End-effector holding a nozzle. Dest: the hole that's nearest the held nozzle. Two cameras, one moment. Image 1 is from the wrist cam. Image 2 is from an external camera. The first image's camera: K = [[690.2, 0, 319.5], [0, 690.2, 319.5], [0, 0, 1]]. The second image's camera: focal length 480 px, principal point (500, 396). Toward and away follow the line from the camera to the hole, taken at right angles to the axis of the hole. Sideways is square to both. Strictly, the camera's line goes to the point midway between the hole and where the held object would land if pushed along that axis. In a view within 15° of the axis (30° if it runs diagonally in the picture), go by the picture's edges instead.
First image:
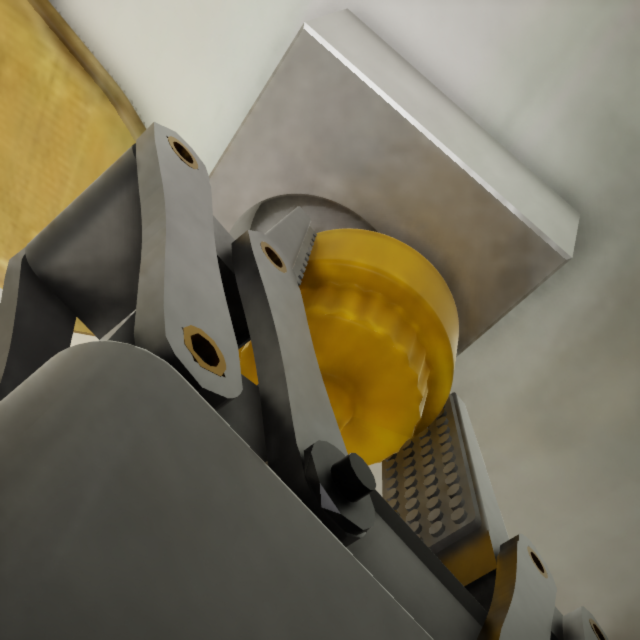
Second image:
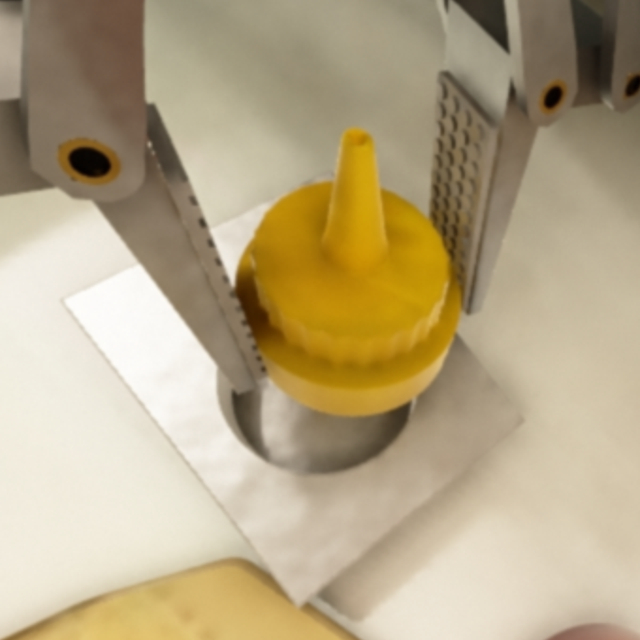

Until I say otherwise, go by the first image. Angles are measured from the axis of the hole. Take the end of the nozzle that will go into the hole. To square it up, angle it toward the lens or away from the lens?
Toward the lens
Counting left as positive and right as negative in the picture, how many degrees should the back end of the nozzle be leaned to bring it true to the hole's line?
6°
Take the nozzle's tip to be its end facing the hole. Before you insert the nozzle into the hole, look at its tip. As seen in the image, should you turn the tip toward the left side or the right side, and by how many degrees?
The right side, 6 degrees
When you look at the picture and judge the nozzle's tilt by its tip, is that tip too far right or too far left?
The tip is too far left.
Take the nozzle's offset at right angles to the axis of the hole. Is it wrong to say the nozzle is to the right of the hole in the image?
No
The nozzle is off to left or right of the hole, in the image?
Right
